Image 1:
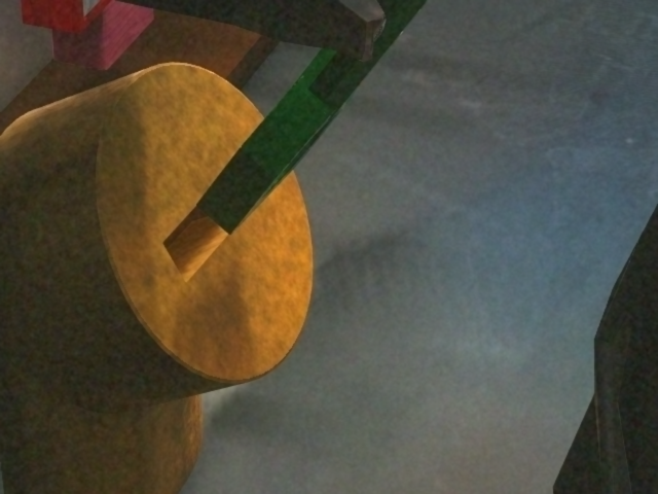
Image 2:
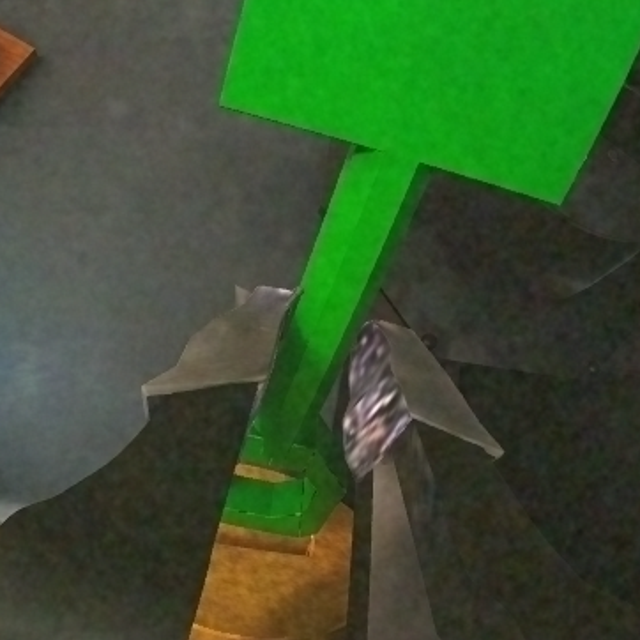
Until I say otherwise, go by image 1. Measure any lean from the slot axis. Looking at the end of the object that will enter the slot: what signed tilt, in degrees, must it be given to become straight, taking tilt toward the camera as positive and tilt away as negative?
12°
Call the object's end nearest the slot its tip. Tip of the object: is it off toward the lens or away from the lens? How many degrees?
Away from the lens, 12°
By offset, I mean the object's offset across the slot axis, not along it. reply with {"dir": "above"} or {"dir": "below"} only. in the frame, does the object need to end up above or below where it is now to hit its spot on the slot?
{"dir": "below"}
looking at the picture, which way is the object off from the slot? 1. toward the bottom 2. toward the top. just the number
2
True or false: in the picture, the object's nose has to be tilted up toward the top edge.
True
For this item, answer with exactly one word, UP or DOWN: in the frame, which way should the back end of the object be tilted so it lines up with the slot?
DOWN
